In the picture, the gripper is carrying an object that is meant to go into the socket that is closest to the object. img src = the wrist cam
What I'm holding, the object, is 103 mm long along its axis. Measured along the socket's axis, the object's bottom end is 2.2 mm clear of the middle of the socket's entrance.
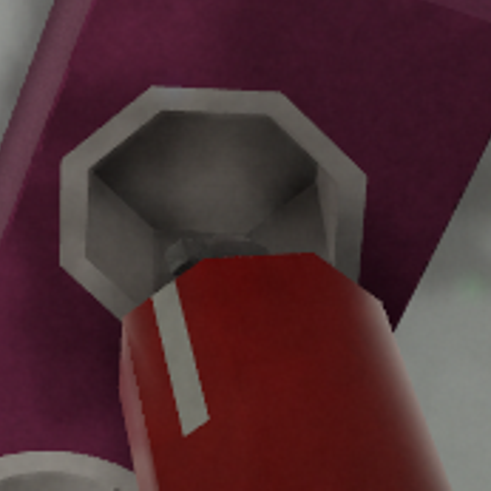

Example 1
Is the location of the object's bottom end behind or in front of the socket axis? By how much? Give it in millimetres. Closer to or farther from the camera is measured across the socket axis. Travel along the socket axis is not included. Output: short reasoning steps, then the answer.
Leading end at (223, 259), socket at (209, 221)
Gap along the axis ≈ 2.2 mm
Pushed straight in, it lands at (222, 250)
Its miss has a component of 29.7 px away from the viewer
Scale that way ≈ 6.11 px/mm
Offset = 29.7 / 6.11 = 4.9 mm
=> 4.9 mm behind

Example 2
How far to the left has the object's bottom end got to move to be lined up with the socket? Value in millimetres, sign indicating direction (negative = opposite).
1.5

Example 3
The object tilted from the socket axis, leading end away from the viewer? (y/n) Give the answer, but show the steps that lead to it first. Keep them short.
Leading end at (223, 259)
30 mm back along its center line: (274, 438)
If it were straight, that would be at (234, 399)
The difference has a component of 46.4 px away from the viewer
At about 6.63 px/mm, that's 46.4 / 6.63 = 7.0 mm
Its tail end leans asin(7.0 / 30) = 13° that way, so its leading end points toward the viewer
=> No

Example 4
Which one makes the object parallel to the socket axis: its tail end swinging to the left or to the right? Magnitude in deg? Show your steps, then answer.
Leading end at (223, 259)
30 mm back along its center line: (274, 438)
If it were straight, that would be at (234, 399)
The difference has a component of 36.8 px to the right
At about 8.16 px/mm, that's 36.8 / 8.16 = 4.5 mm
Its tail end leans asin(4.5 / 30) = 9° that way, so its leading end points to the left
=> 9° left

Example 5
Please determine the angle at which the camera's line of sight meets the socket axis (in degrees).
33

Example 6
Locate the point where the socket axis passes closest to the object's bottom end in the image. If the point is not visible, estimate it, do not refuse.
(210, 230)

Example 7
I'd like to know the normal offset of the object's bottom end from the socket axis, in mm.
5.1
